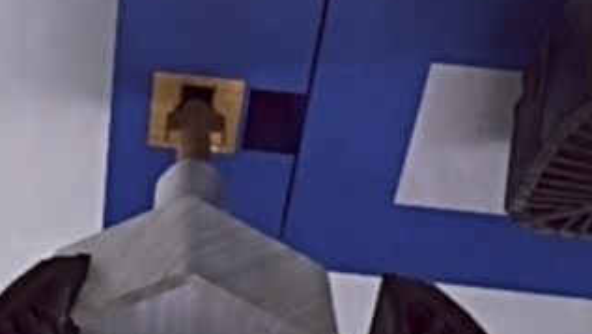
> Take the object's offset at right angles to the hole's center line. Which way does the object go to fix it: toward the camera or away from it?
Away from the camera, 4.0 mm.

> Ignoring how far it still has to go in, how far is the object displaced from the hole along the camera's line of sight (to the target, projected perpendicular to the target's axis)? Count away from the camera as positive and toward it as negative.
-4.0 mm

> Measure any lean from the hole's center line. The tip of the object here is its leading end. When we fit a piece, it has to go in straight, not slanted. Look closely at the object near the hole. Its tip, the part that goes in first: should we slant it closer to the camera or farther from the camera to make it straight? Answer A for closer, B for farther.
A

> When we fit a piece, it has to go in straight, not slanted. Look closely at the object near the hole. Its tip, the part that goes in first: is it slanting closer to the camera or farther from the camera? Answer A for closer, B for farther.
B
